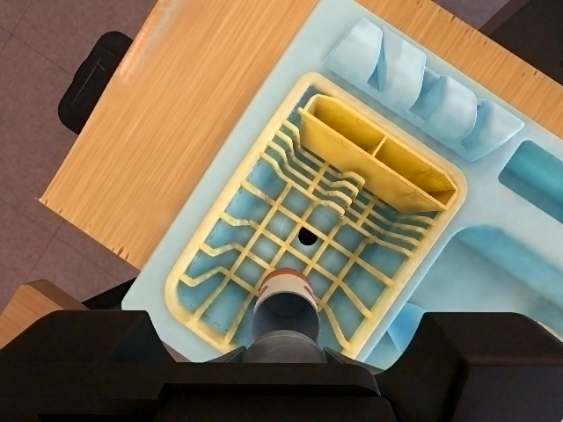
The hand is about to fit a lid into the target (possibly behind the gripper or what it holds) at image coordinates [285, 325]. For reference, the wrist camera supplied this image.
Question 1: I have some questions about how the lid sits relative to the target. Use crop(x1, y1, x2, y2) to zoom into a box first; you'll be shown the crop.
crop(180, 212, 390, 422)
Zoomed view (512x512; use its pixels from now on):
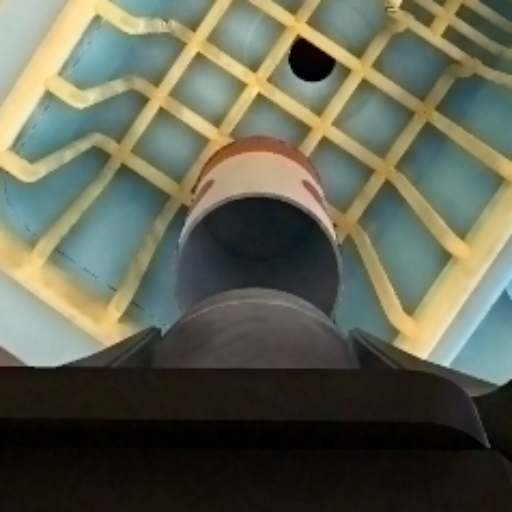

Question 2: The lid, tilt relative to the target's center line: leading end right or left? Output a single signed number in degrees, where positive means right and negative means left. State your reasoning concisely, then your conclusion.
Leading end at (254, 366)
10 mm back along its center line: (254, 407)
If it were straight, that would be at (253, 398)
The difference has a component of 1.7 px right
At about 4.91 px/mm, that's 1.7 / 4.91 = 0.3 mm
Its back end leans asin(0.3 / 10) = 2° that way, so its leading end points left
Answer: -2

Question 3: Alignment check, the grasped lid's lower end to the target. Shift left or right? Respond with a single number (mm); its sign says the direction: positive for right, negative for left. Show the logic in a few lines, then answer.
Leading end at (254, 366), target at (258, 276)
Gap along the axis ≈ 23.1 mm
Pushed straight in, it lands at (256, 309)
Its miss has a component of 0.7 px left
Scale that way ≈ 3.87 px/mm
Offset = 0.7 / 3.87 = 0.2 mm
Answer: 0.2

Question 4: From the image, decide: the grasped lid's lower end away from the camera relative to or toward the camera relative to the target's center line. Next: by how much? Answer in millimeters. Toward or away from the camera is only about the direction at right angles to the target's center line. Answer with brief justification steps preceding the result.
Leading end at (254, 366), target at (258, 276)
Gap along the axis ≈ 23.1 mm
Pushed straight in, it lands at (256, 309)
Its miss has a component of 33.6 px away from the camera
Scale that way ≈ 3.81 px/mm
Offset = 33.6 / 3.81 = 8.8 mm
Answer: away, 8.8 mm

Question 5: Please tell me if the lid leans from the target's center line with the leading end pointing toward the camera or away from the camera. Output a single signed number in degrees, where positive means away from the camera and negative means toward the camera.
-12

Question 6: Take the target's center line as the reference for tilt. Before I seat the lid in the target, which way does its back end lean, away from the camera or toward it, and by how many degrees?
Away from the camera, by 12 degrees.

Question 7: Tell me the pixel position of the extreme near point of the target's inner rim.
(260, 195)

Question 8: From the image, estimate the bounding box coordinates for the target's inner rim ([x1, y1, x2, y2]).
[176, 196, 339, 356]

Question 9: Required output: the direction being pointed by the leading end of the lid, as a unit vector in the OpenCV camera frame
[0.00, -0.24, 0.97]

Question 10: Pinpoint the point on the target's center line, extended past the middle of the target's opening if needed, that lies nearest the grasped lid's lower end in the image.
(256, 327)
